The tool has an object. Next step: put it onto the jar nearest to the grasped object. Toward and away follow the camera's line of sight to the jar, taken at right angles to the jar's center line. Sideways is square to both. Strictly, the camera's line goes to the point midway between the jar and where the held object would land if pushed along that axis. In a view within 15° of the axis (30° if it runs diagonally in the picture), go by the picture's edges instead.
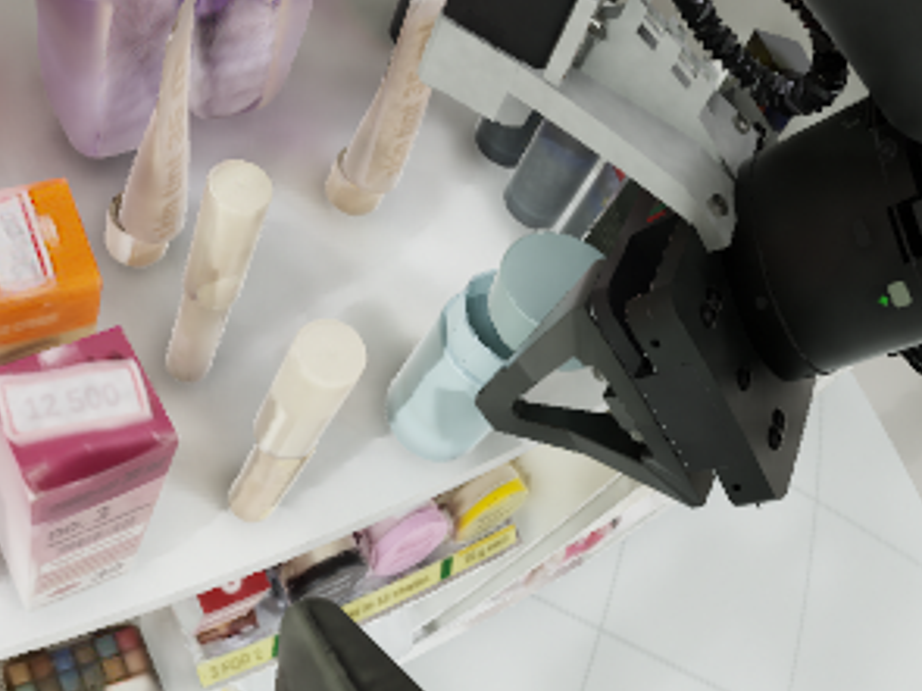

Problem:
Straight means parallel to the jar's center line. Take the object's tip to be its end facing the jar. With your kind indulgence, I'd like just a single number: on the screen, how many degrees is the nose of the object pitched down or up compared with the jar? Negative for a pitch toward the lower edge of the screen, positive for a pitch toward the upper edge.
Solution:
-10°
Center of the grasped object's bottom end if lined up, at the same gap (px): (524, 299)
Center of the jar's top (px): (511, 316)
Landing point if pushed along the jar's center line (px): (536, 333)
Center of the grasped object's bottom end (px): (550, 317)
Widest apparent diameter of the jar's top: 111 px
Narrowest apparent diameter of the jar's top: 82 px
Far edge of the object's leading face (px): (577, 280)
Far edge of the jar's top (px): (536, 285)
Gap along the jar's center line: 10 mm
